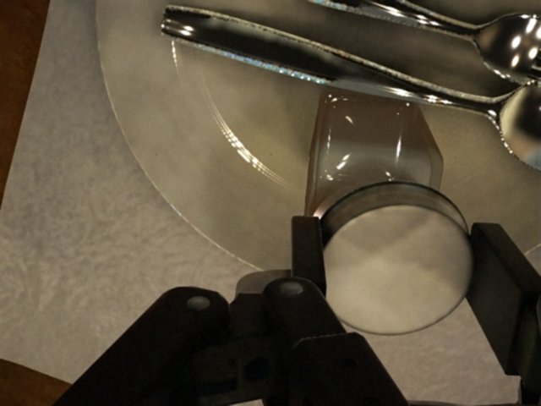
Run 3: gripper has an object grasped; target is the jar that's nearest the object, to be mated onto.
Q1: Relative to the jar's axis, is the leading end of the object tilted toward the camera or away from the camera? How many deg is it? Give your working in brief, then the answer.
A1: Leading end at x=388, y=250
10 mm back along its center line: x=394, y=271
If it were straight, that would be at x=390, y=267
The difference has a component of 4.4 px away from the camera
At about 3.42 px/mm, that's 4.4 / 3.42 = 1.3 mm
Its tail end leans asin(1.3 / 10) = 7° that way, so its leading end points toward the camera
=> Toward, 7°

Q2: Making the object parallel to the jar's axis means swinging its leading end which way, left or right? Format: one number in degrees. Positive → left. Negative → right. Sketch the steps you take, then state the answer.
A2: Leading end at x=388, y=250
10 mm back along its center line: x=394, y=271
If it were straight, that would be at x=390, y=267
The difference has a component of 3.5 px right
At about 3.89 px/mm, that's 3.5 / 3.89 = 0.9 mm
Its tail end leans asin(0.9 / 10) = 5° that way, so its leading end points left
=> -5
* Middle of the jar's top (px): x=372, y=241
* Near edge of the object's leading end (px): x=382, y=180
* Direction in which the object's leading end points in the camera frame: [0.01, -0.47, 0.88]
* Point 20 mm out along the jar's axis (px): x=374, y=274
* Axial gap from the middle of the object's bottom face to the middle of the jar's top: 7.5 mm
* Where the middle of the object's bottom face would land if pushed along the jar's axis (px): x=387, y=239
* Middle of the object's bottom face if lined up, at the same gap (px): x=373, y=253
